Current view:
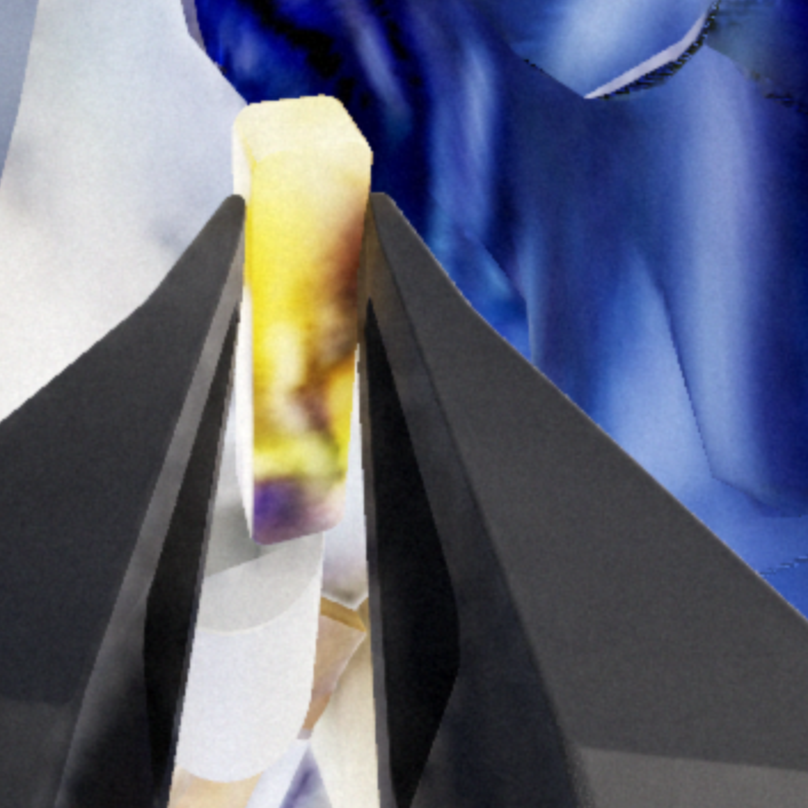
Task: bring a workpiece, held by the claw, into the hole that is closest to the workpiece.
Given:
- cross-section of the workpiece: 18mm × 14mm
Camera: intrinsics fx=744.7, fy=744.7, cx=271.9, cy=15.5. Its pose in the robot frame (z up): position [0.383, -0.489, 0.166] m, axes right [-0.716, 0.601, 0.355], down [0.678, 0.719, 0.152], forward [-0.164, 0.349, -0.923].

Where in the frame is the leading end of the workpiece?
[289, 504]
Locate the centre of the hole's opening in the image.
[231, 525]
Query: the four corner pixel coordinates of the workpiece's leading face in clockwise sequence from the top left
[240, 479], [318, 461], [341, 530], [256, 552]
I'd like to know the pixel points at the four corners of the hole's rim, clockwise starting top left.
[175, 506], [262, 476], [289, 546], [195, 581]
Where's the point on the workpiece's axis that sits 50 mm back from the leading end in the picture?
[295, 304]
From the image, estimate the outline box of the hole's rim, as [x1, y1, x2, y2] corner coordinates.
[175, 476, 289, 581]
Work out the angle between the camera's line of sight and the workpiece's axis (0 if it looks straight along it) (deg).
33°
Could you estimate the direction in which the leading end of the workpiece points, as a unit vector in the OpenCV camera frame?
[-0.01, 0.92, 0.40]
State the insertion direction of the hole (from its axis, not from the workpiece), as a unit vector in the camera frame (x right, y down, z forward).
[-0.03, 0.92, 0.38]
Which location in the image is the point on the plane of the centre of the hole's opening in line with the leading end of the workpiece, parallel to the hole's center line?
[285, 565]
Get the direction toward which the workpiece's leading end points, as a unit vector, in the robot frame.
[0.56, 0.79, -0.23]
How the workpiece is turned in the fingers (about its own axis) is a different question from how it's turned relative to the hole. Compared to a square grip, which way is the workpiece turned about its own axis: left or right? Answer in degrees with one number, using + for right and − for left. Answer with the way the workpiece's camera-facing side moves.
17
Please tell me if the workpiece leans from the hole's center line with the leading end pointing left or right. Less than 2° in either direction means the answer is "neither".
neither
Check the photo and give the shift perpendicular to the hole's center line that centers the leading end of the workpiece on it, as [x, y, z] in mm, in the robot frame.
[4.8, -6.7, -10.8]
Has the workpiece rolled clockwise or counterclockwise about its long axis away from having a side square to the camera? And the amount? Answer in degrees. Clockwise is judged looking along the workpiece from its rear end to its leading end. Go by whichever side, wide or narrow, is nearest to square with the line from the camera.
counterclockwise, 17°
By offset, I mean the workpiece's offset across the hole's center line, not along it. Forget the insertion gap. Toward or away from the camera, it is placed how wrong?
Too much toward the camera
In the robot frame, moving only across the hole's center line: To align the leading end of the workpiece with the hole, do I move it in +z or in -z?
-z
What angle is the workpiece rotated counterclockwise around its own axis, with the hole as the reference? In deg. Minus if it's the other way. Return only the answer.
-7
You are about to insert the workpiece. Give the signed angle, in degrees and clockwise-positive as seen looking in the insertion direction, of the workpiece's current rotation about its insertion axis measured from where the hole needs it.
+7°
